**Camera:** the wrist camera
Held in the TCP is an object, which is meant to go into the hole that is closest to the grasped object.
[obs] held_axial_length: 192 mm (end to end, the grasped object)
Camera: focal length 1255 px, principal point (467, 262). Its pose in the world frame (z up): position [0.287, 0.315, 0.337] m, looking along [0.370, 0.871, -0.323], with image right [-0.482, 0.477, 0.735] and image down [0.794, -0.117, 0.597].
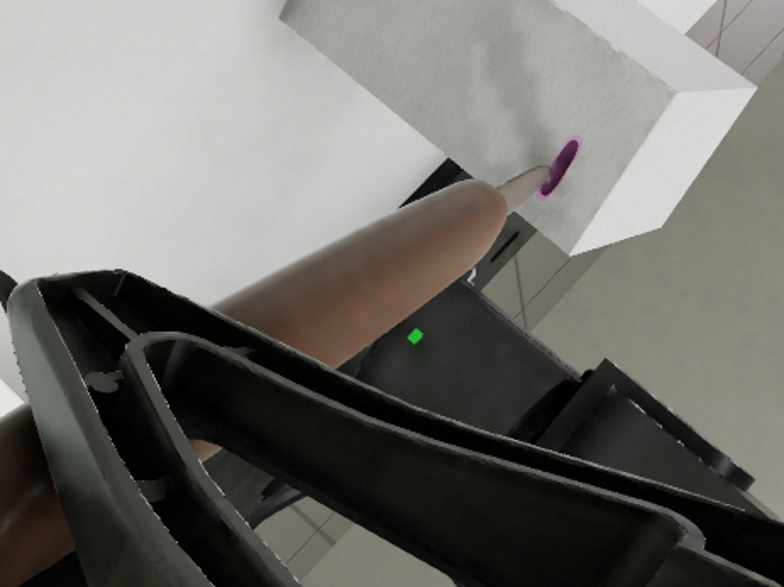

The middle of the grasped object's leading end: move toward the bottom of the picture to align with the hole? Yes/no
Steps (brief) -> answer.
Leading end at (548, 174), hole at (559, 168)
Gap along the axis ≈ 0.1 mm
Pushed straight in, it lands at (549, 174)
Its miss has a component of 4.4 px toward the bottom of the picture
Scale that way ≈ 4.88 px/mm
Offset = 4.4 / 4.88 = 0.9 mm
So: No
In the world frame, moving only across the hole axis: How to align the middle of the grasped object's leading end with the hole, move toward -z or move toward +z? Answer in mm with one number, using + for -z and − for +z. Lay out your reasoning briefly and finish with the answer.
Move toward the bottom of the picture ≈ -0.9 mm, along [0.72, 0.02, 0.70]
Move further from the camera ≈ -2.5 mm, along [0.70, 0.02, -0.72]
z: -0.9 × 0.7 + -2.5 × -0.72 = 1.2 mm
So: -1.2
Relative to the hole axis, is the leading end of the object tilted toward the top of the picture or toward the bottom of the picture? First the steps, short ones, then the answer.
Leading end at (548, 174)
50 mm back along its center line: (462, 226)
If it were straight, that would be at (421, 197)
The difference has a component of 35.8 px toward the bottom of the picture
At about 5.87 px/mm, that's 35.8 / 5.87 = 6.1 mm
Its tail end leans asin(6.1 / 50) = 7° that way, so its leading end points toward the top of the picture
So: Up
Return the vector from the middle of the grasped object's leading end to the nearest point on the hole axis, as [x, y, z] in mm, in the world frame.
[-2.4, -0.1, 1.2]
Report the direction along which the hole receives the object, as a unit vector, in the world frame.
[-0.03, 1.00, 0.00]
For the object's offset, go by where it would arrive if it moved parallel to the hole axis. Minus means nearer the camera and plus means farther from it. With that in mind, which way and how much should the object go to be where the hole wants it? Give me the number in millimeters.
-2.5 mm
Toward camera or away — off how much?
2.5 mm away from the camera.
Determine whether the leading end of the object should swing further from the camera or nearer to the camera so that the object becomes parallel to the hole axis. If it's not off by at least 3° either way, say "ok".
Nearer
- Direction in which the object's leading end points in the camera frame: [0.35, -0.24, 0.90]
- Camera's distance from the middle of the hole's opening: 25.8 cm
